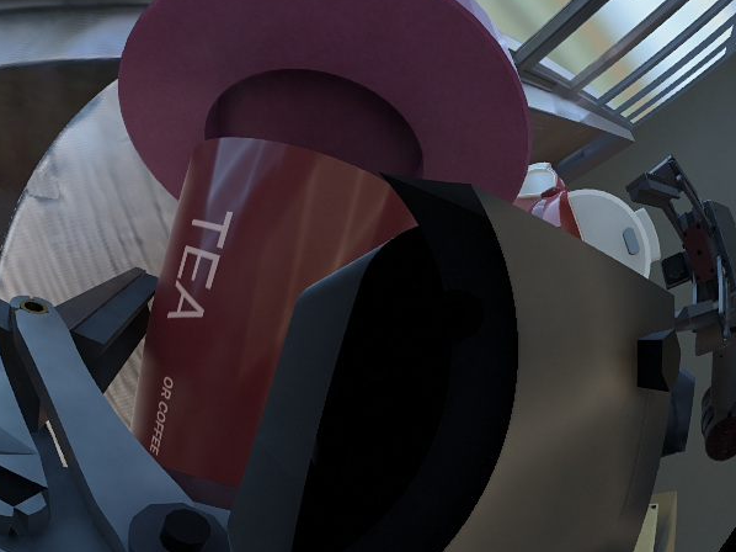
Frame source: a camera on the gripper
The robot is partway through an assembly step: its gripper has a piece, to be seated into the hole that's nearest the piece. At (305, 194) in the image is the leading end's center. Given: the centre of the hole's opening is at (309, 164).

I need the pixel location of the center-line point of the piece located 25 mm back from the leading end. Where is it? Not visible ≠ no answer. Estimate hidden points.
(284, 262)

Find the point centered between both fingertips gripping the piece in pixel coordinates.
(254, 324)

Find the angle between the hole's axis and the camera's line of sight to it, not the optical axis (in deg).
48

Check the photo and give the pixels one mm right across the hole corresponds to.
2.5

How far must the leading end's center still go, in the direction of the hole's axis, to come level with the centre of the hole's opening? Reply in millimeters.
19 mm

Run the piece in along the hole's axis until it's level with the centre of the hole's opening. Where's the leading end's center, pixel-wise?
(316, 156)

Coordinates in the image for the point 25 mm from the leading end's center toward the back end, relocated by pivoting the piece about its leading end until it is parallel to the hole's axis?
(288, 255)

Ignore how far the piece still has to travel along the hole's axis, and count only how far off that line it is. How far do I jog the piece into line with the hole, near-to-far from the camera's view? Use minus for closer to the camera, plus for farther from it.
+6 mm

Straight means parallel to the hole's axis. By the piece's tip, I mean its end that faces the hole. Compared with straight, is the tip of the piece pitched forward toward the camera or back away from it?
The tip is pitched forward toward the camera.

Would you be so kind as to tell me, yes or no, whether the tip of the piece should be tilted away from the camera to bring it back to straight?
Yes

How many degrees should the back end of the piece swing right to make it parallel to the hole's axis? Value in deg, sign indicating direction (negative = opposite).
+1

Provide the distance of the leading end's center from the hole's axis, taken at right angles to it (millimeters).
6

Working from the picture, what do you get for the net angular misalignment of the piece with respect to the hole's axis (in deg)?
22
